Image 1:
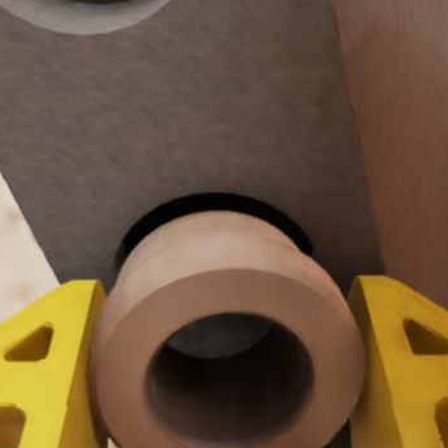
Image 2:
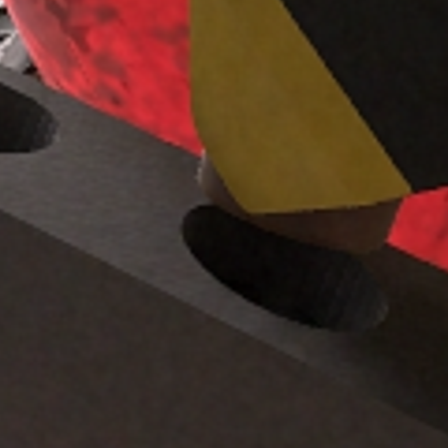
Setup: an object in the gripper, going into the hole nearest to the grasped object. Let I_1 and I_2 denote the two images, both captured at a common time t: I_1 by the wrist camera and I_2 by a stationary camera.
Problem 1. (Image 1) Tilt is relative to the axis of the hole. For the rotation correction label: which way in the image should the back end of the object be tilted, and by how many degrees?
Left, 6°
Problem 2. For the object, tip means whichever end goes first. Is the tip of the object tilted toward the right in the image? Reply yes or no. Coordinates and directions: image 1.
no
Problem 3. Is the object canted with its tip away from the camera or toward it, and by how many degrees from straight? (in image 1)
Tip away from the camera, 8°
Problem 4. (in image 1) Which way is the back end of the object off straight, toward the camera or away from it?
Toward the camera, by 8°.
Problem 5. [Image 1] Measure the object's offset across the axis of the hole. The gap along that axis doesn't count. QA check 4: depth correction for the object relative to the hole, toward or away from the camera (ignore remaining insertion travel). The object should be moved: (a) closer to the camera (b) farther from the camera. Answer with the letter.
b
